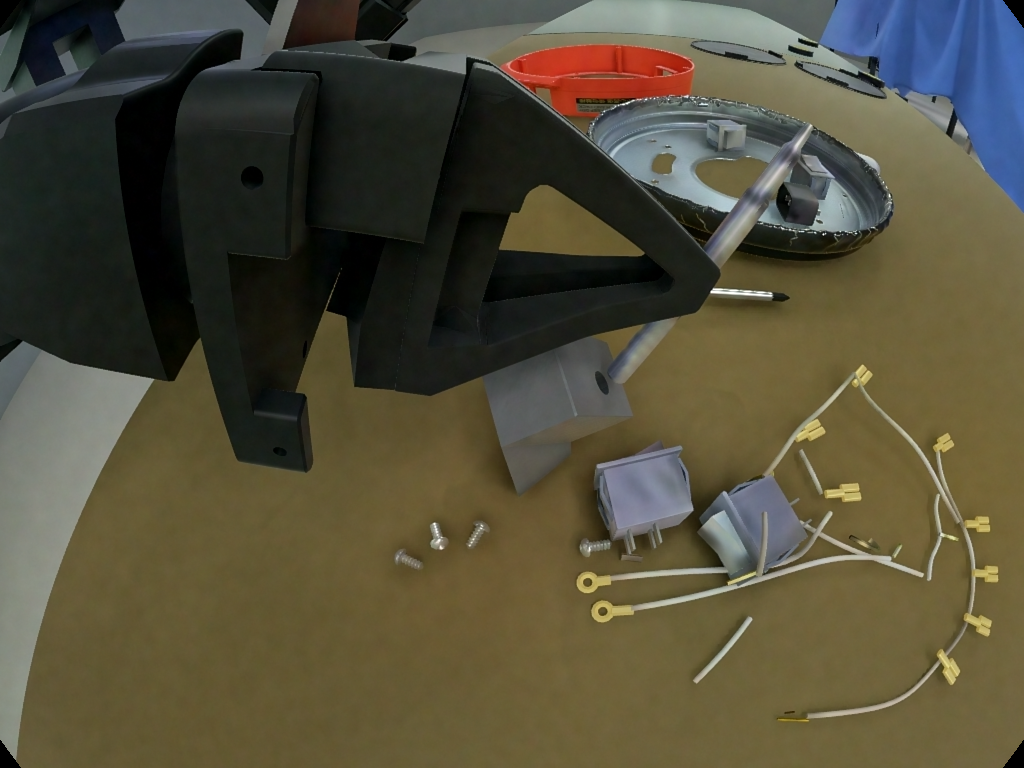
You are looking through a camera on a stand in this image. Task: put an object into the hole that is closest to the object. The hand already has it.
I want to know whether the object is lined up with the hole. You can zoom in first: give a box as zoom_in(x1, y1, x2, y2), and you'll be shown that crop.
zoom_in(560, 280, 700, 420)
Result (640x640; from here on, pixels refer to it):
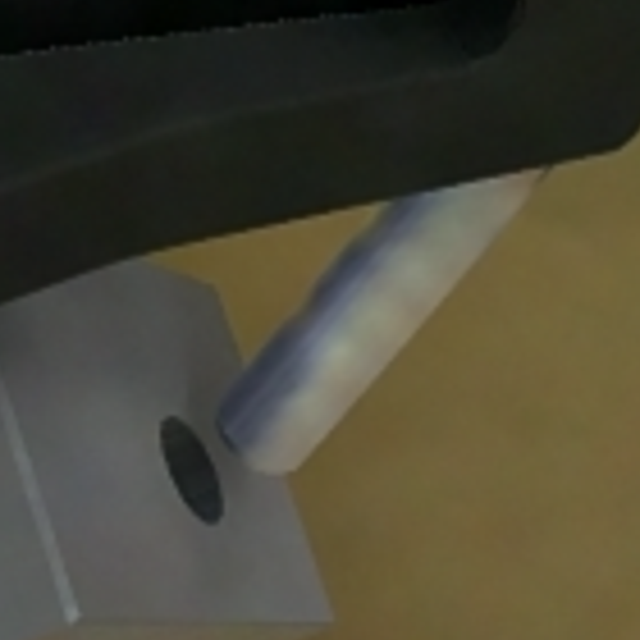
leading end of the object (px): [251, 441]
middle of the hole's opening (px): [192, 470]
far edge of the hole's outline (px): [211, 461]
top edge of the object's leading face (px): [217, 404]
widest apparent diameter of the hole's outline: 117 px
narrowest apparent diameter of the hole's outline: 43 px
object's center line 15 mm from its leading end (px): [380, 288]
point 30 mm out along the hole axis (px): [579, 289]
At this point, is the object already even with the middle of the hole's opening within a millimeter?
no
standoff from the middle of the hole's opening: 4.7 mm
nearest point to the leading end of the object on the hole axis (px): [250, 443]
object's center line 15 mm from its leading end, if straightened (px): [443, 352]
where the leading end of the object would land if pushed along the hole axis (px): [194, 468]
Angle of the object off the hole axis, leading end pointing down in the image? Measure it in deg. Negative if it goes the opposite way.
21.4
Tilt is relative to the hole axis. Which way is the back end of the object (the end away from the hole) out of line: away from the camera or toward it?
Toward it
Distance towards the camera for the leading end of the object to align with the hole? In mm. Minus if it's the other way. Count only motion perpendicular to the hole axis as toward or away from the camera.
0.4
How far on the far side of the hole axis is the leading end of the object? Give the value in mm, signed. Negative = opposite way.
0.4
